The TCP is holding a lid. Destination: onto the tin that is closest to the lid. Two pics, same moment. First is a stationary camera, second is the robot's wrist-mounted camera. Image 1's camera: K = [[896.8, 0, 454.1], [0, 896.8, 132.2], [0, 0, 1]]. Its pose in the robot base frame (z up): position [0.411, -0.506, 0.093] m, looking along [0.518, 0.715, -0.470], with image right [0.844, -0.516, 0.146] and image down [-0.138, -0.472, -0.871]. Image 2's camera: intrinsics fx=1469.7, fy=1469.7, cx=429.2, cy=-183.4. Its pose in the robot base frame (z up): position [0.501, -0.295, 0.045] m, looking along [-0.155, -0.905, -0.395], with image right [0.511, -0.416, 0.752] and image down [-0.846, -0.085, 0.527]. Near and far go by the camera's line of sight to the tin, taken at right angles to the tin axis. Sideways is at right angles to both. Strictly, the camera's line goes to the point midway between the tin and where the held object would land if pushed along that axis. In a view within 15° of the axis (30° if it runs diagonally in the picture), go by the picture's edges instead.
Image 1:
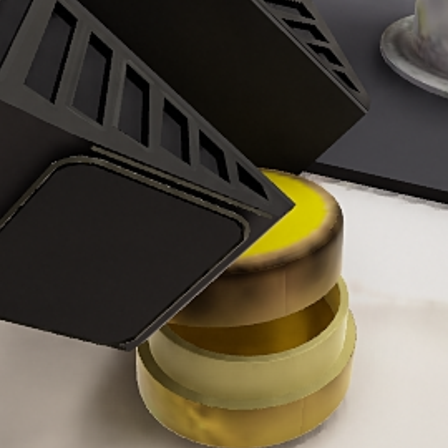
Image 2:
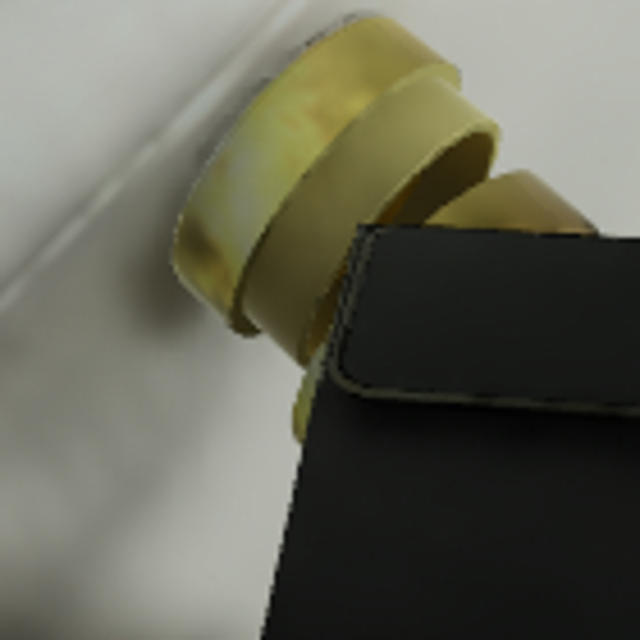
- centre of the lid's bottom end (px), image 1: (229, 263)
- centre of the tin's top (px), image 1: (251, 293)
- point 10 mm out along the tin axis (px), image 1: (254, 233)
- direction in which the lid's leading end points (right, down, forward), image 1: [-0.07, 0.93, 0.37]
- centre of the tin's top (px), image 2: (405, 245)
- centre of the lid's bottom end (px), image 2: (426, 311)
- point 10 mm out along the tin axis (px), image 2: (493, 320)
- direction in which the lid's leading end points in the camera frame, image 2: [-0.69, -0.51, 0.52]
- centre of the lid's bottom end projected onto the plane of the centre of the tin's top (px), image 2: (383, 273)
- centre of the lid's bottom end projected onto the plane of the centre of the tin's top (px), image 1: (228, 292)
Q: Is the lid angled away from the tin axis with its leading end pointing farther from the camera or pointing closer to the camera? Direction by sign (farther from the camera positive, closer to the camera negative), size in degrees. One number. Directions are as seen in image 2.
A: 7
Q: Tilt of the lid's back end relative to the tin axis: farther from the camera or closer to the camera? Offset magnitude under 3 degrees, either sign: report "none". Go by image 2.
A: closer
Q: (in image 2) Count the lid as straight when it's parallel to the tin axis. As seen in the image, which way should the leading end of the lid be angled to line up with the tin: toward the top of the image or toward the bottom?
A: bottom
